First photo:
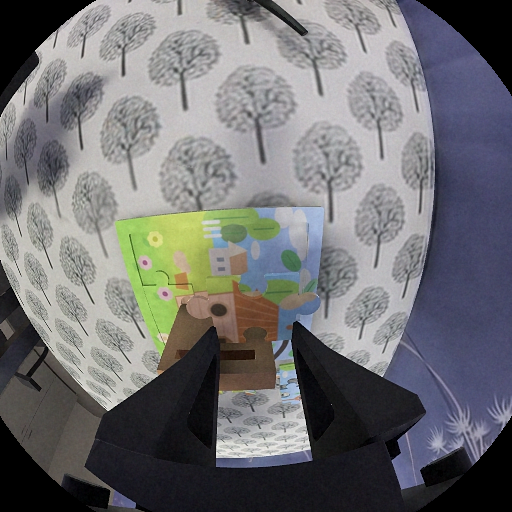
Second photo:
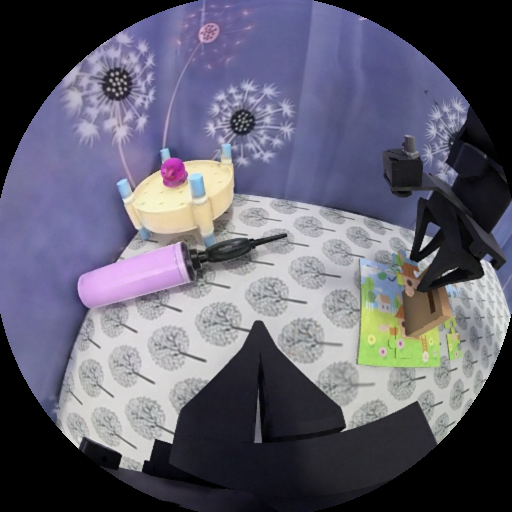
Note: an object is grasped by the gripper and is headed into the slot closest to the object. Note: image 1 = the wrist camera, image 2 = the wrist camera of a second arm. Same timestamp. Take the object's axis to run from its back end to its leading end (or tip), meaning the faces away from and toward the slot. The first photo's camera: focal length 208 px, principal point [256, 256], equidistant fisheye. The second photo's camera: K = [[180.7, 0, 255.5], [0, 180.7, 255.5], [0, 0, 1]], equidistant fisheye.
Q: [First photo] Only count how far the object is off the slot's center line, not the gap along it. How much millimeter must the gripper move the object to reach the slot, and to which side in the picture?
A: 24 mm to the left
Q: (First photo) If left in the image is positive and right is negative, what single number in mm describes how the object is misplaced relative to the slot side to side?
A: -24 mm
